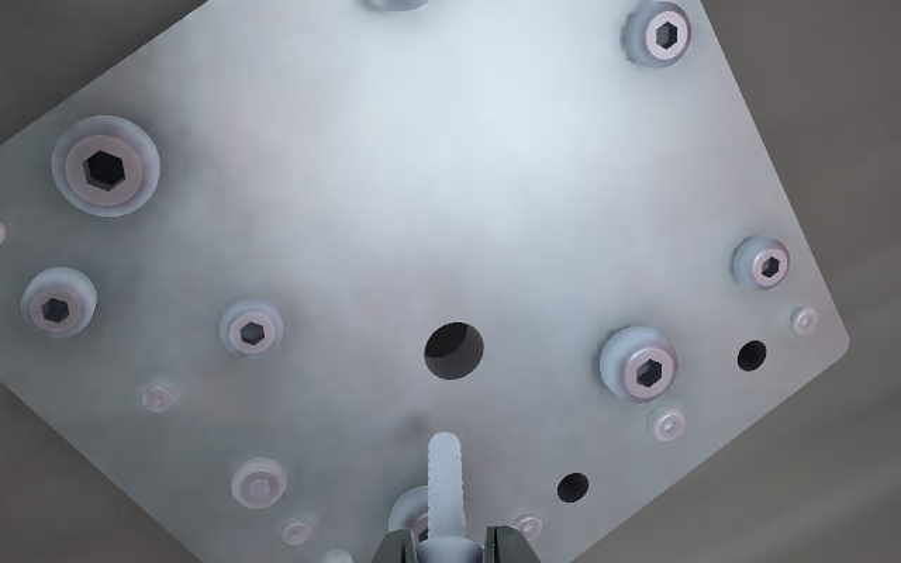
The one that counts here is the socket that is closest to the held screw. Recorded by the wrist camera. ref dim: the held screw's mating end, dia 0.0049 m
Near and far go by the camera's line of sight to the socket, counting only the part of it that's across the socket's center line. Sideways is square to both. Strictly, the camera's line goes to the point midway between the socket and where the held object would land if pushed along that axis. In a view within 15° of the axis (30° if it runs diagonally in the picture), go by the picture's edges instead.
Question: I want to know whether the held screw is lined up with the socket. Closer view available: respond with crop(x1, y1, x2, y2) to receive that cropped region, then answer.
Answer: crop(260, 180, 610, 530)
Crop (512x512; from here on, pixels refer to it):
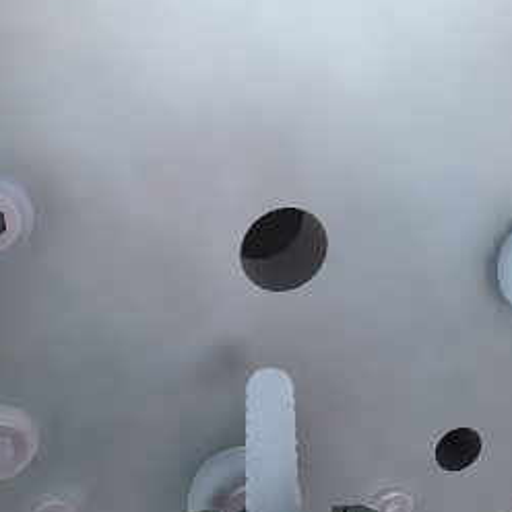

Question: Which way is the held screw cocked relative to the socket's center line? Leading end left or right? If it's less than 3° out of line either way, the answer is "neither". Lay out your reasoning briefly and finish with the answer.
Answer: Leading end at [269, 384]
10 mm back along its center line: [271, 453]
If it were straight, that would be at [298, 435]
The difference has a component of 32.4 px left
At about 10.48 px/mm, that's 32.4 / 10.48 = 3.1 mm
Its rear end leans asin(3.1 / 10) = 18° that way, so its leading end points right
Final answer: right

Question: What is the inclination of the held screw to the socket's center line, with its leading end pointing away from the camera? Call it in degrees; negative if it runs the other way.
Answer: -2

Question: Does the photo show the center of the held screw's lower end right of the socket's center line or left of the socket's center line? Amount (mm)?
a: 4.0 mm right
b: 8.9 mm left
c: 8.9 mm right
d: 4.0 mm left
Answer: b

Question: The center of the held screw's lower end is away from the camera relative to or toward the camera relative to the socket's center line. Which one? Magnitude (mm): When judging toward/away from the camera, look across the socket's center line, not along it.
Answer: away, 7.6 mm
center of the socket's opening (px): [284, 250]
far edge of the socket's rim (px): [305, 284]
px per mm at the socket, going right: 9.2
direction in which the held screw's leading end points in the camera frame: [-0.02, -0.48, 0.88]
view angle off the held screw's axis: 41°
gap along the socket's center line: 8.9 mm
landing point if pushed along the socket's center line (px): [247, 344]
